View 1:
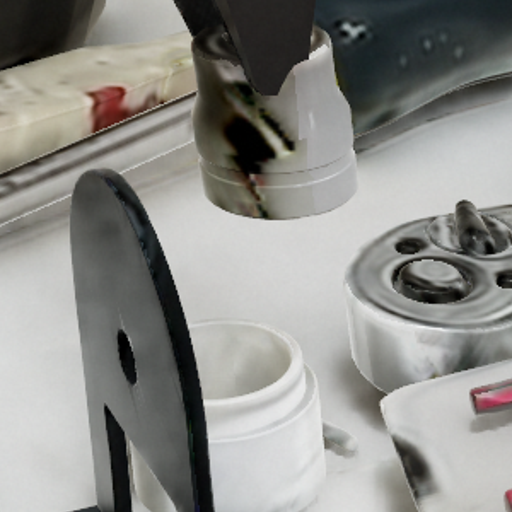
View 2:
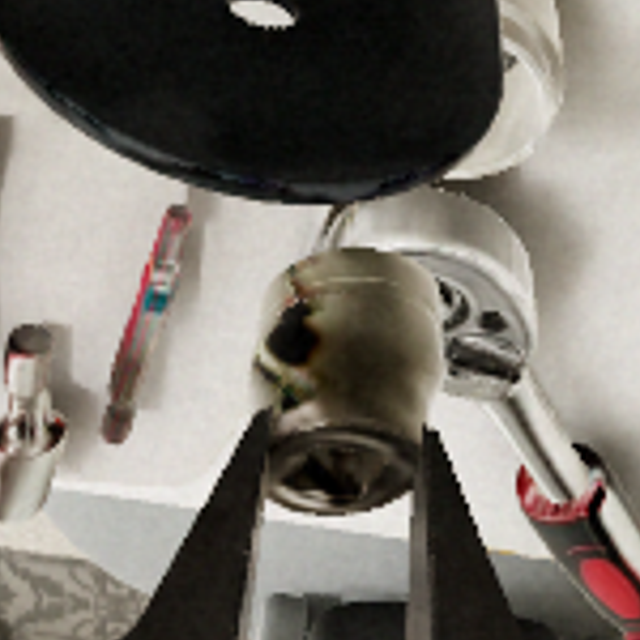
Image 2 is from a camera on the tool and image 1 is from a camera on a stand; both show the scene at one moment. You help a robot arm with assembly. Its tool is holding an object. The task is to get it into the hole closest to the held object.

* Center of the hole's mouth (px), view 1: (217, 360)
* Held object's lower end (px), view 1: (280, 190)
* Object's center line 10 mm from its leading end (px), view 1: (275, 123)
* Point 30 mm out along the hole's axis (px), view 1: (204, 165)
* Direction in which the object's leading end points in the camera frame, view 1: [0.09, 0.88, 0.46]
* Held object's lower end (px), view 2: (351, 304)
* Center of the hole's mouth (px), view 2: (457, 106)
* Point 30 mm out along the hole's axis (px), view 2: (456, 286)
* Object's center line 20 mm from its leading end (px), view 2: (339, 458)
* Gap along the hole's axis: 29.1 mm
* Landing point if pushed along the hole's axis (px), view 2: (366, 132)
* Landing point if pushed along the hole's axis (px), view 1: (291, 380)
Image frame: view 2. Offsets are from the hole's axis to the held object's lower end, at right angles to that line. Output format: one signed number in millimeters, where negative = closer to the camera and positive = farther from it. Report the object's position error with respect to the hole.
4.8
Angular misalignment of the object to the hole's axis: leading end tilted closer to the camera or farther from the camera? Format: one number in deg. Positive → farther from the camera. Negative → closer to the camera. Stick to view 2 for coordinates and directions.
0.7
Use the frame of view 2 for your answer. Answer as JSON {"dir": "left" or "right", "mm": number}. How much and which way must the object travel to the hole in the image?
{"dir": "right", "mm": 11.1}
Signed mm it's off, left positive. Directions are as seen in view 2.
11.1 mm
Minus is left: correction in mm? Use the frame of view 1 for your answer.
-10.0 mm
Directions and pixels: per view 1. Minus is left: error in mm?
10.0 mm
